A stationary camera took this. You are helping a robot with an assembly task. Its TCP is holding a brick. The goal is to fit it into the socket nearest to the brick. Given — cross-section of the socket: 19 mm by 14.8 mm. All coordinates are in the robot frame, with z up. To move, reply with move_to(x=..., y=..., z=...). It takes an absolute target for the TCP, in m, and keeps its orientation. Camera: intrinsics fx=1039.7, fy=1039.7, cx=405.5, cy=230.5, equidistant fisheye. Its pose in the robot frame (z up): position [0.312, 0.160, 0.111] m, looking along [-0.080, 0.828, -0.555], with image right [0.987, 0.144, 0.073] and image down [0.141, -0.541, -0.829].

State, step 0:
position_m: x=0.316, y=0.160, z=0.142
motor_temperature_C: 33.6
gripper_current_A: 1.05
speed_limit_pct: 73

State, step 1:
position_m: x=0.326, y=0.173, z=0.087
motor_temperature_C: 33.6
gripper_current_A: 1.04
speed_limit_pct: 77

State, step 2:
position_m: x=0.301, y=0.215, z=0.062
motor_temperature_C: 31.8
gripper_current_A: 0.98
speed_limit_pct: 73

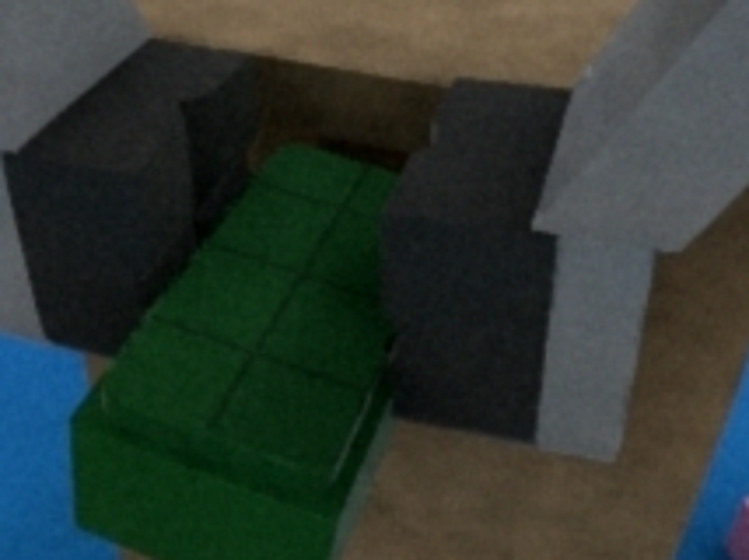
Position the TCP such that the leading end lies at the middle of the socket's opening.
move_to(x=0.300, y=0.218, z=0.059)

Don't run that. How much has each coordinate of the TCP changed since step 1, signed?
x=-0.025, y=0.042, z=-0.025
